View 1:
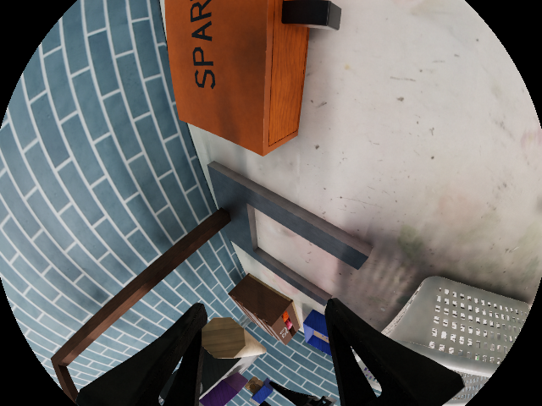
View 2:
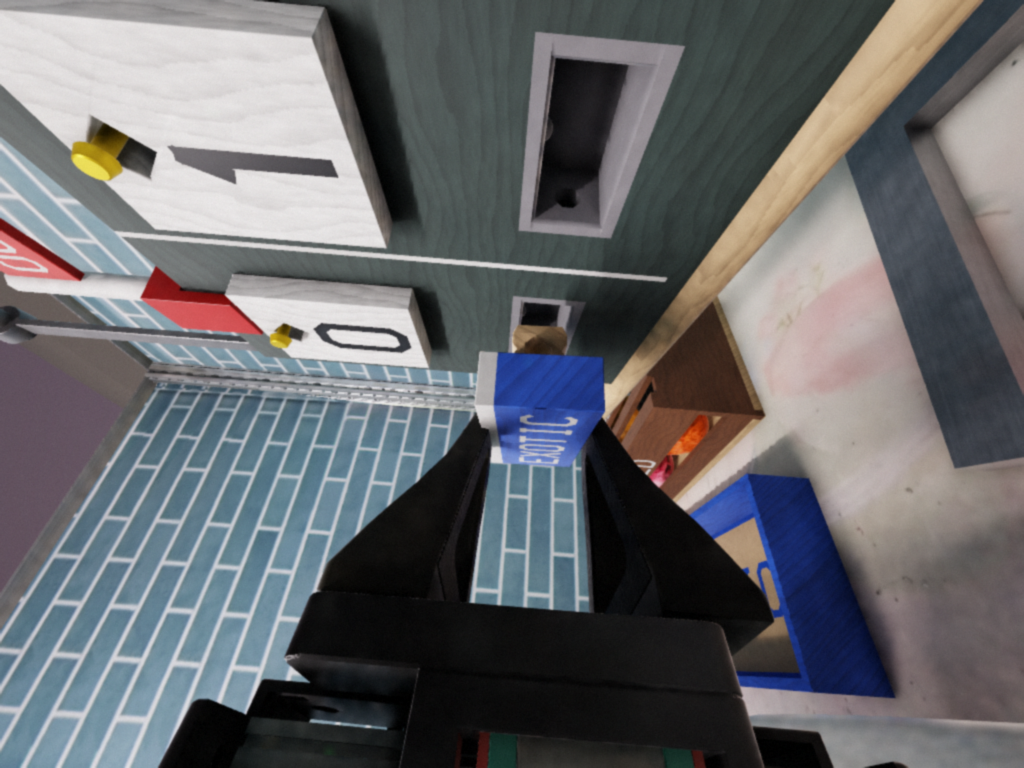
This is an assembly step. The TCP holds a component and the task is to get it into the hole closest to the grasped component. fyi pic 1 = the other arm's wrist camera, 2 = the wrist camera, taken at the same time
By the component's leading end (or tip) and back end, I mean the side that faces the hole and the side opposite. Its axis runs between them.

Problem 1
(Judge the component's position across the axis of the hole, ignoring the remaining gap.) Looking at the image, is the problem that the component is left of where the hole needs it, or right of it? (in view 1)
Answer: It's left of it.
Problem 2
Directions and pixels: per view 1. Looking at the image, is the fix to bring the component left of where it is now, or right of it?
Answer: The fix is to bring it right.
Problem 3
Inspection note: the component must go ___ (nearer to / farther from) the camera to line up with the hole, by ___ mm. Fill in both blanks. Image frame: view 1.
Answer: Farther from, 17.0 mm
